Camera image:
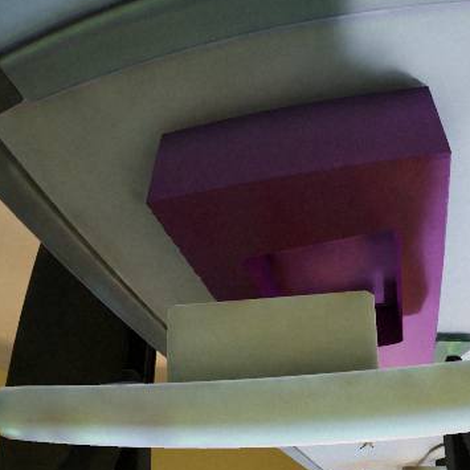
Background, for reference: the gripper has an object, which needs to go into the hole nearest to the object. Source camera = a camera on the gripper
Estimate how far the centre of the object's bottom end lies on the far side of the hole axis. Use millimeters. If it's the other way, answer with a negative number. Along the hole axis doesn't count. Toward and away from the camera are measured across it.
-20.6
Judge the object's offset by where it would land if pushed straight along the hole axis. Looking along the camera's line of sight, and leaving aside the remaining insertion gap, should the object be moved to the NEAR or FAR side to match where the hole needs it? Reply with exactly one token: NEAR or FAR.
FAR
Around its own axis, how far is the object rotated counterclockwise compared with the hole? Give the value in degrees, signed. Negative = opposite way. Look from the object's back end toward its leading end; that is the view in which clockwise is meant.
-7
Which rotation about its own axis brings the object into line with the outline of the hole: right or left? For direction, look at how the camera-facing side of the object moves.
left
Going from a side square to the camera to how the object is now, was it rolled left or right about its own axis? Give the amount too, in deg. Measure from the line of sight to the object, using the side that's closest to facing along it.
left, 6 degrees
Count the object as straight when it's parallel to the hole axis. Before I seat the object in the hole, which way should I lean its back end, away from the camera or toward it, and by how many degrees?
Toward the camera, by 12 degrees.
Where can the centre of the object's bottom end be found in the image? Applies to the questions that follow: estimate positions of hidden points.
(285, 331)
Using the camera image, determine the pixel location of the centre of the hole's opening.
(337, 309)
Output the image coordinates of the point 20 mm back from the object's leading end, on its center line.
(289, 424)
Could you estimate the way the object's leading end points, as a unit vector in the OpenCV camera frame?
[-0.06, -0.95, 0.31]
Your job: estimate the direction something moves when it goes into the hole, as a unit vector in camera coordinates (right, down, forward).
[-0.07, -0.86, 0.51]
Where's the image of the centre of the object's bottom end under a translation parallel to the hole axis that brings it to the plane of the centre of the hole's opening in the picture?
(284, 271)
